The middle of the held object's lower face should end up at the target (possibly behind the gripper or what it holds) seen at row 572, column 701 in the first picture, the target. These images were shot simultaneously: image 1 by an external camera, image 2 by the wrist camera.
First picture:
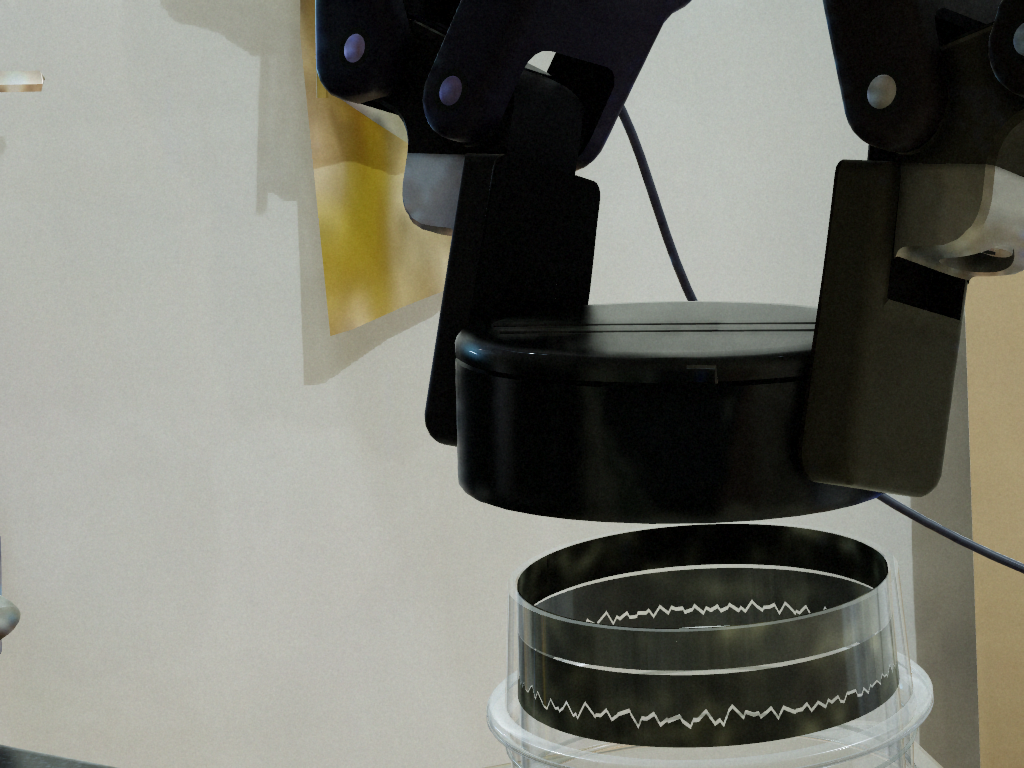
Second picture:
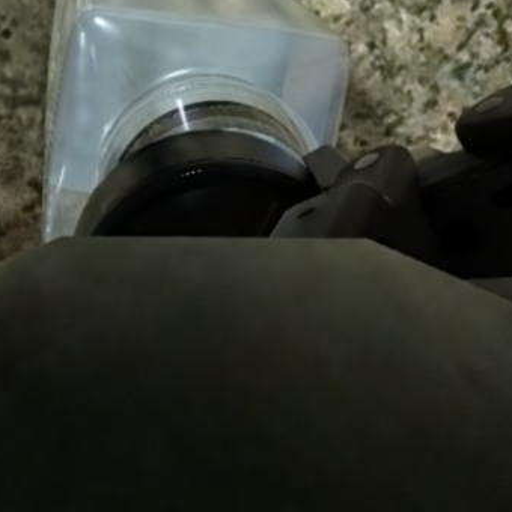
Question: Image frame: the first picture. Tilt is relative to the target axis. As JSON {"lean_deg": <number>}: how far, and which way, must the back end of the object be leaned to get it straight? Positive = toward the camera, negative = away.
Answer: {"lean_deg": 3}

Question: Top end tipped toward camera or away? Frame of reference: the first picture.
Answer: away

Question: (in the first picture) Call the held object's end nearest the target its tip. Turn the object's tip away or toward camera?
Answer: away

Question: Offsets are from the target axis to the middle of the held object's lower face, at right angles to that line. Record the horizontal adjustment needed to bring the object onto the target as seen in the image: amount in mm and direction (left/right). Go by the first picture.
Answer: 2.5 mm right

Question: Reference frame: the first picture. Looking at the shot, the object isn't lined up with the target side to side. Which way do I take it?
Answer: Right

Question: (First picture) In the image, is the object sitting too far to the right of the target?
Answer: No

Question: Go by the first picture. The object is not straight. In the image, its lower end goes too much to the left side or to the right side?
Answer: left

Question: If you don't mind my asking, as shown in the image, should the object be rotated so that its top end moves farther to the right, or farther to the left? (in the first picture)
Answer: Its top end should move 3° farther to the left.

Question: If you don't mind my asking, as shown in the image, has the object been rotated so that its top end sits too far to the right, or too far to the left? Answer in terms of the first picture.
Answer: Its top end sits 3° too far to the right.

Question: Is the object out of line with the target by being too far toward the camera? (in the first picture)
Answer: No
